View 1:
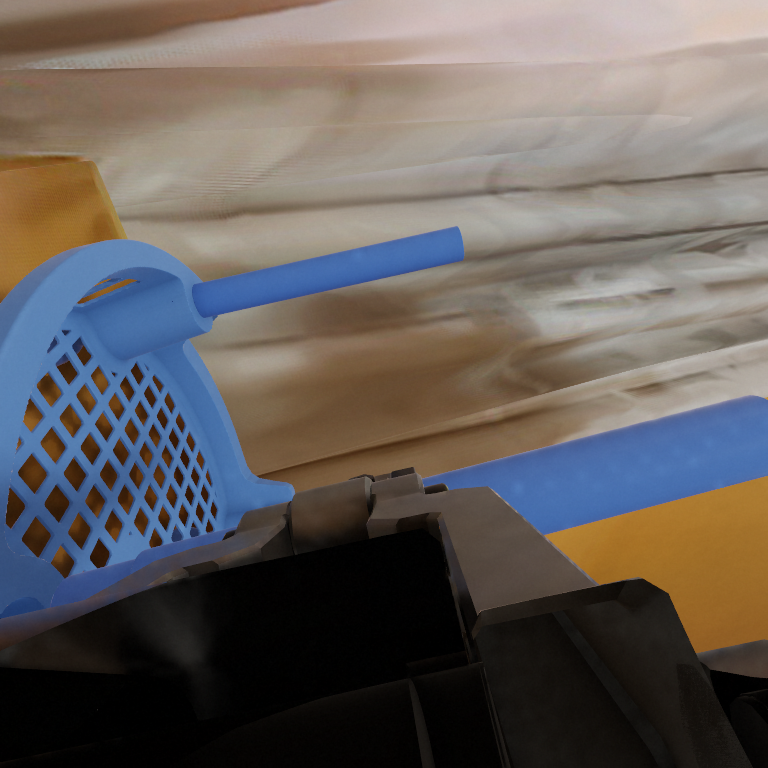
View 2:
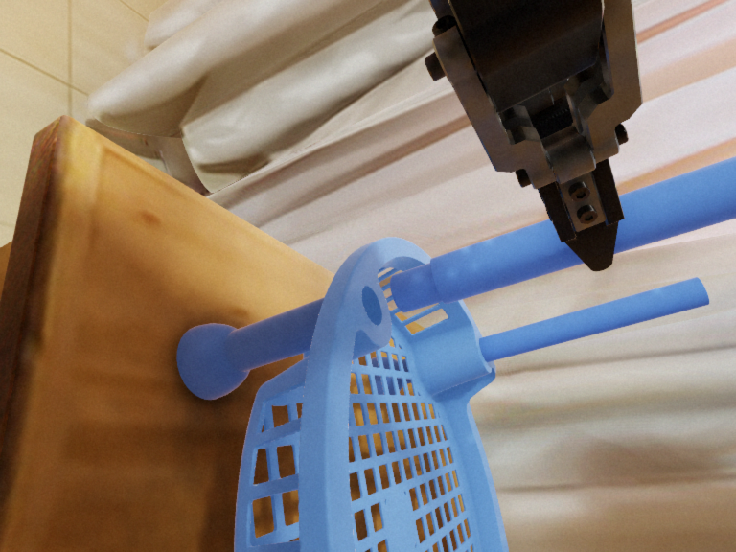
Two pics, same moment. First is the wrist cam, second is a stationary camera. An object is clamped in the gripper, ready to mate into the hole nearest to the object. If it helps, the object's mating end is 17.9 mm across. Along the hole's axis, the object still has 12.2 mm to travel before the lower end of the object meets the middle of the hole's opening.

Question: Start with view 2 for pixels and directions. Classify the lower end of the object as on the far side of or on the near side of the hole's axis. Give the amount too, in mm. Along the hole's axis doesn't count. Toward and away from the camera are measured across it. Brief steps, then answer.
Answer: View 2: leading end at x=397, y=294, hole at x=372, y=305
View 1: leading end at x=71, y=613, hole at x=22, y=637
Let g be the gap along the axis, d the offset away from view 2's camera, and s the offset downward in view 2
s ≈ -1.1 mm
In view 2 it looks 12.4 mm out along the axis: 0.92 g + 0.39 d = 12.4
In view 1 it looks -3.2 mm across the axis (down is positive): -0.95 d + 0.32 s = -3.2
Solving: g = 12.2 mm, d = 3.0 mm
So: 3.0 mm to the far side

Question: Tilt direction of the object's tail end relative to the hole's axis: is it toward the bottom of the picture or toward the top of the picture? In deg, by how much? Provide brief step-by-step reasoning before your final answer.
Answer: Leading end at x=397, y=294
50 mm back along its center line: x=506, y=259
If it were straight, that would be at x=505, y=257
The difference has a component of 3.0 px toward the bottom of the picture
At about 2.41 px/mm, that's 3.0 / 2.41 = 1.2 mm
Its tail end leans asin(1.2 / 50) = 1° that way, so its leading end points toward the top of the picture
So: 1° down

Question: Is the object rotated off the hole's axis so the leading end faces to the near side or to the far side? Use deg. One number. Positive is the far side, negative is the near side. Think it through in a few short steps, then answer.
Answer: If it were straight, the object would be seen about 71° from end-on
It's seen about 74° from end-on
Its tail end leans 74 - 71 = 3° to the far side, so its leading end points to the near side
So: -3

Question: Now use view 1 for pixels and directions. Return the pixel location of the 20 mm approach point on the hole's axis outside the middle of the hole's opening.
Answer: x=101, y=620

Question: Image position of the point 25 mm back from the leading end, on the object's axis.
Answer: x=170, y=587

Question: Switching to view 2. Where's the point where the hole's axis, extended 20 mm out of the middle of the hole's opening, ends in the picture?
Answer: x=411, y=291

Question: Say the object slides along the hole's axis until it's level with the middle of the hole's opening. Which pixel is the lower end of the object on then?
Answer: x=373, y=302

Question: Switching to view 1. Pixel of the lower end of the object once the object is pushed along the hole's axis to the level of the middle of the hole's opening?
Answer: x=23, y=624

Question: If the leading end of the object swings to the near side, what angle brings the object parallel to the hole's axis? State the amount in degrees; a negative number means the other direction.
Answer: -2

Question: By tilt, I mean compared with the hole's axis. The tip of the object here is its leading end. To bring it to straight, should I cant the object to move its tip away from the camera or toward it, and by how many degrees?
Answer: Tip away from the camera, 2°
